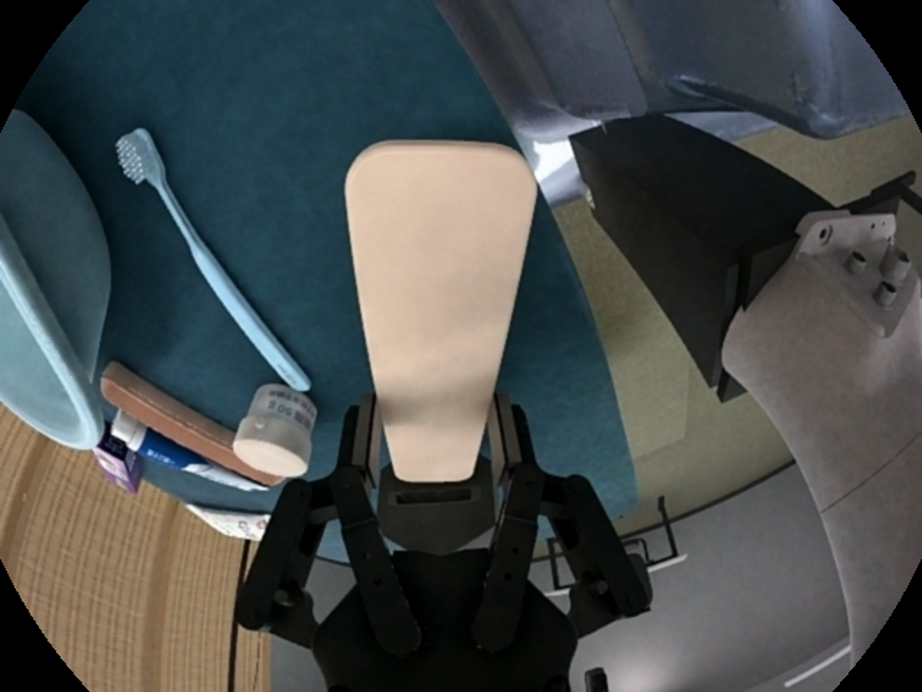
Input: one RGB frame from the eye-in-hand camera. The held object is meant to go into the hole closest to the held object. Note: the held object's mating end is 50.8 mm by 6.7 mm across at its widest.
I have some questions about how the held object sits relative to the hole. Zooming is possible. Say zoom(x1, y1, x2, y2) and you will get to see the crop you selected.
zoom(210, 200, 560, 550)
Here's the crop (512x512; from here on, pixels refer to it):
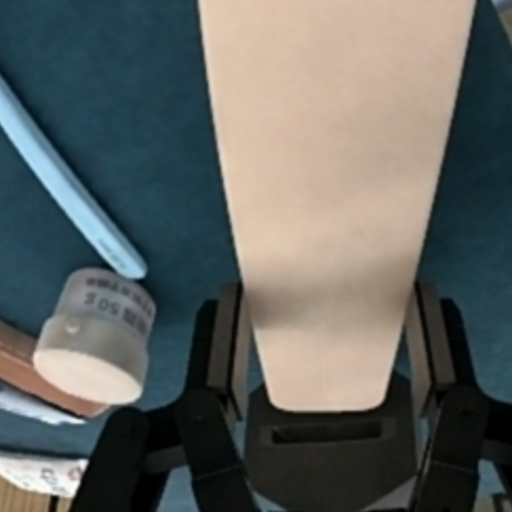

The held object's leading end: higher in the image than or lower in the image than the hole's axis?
Higher

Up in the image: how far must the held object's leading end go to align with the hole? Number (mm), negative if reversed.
-11.2

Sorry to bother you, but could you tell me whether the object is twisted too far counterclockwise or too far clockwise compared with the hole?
Counterclockwise

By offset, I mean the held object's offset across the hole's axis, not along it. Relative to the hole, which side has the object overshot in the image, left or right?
Right

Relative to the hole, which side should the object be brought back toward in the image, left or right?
Left

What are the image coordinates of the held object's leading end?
x=327, y=405

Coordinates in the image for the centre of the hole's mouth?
x=325, y=433

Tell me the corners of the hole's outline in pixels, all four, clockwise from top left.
x=272, y=427, x=381, y=419, x=382, y=438, x=271, y=445

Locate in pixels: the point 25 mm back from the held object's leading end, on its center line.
x=327, y=384

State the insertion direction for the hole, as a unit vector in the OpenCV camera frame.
[0.20, 0.68, 0.70]

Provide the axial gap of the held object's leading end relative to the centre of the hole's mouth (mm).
7.1

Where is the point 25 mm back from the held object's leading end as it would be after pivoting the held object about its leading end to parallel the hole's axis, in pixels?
x=311, y=383

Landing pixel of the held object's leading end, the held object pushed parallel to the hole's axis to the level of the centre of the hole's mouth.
x=330, y=411
